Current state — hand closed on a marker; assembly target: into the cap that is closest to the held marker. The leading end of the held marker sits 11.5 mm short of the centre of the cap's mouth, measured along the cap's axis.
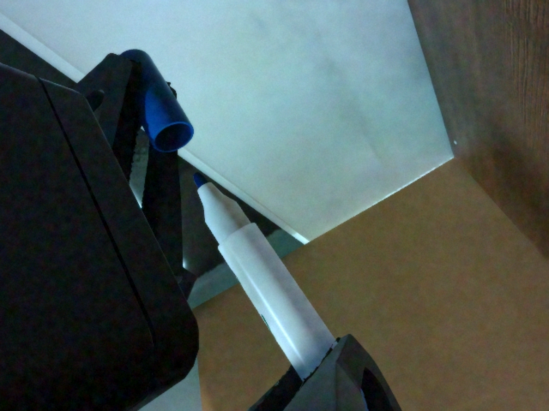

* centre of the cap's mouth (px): [173, 137]
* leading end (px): [195, 172]
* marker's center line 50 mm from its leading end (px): [273, 291]
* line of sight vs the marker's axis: 67.6 degrees
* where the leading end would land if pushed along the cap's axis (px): [181, 149]

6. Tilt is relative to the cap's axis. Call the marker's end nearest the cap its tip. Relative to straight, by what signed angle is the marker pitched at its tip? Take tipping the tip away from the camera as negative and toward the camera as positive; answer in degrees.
+7.8°

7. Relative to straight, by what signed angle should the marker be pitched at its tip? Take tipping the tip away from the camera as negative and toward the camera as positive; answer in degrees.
-7.8°

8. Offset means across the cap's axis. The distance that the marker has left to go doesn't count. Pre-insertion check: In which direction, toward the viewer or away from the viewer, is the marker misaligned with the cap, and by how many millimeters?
Away from the viewer, 8.3 mm

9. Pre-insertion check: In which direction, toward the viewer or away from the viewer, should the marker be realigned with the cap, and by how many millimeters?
Toward the viewer, 8.3 mm
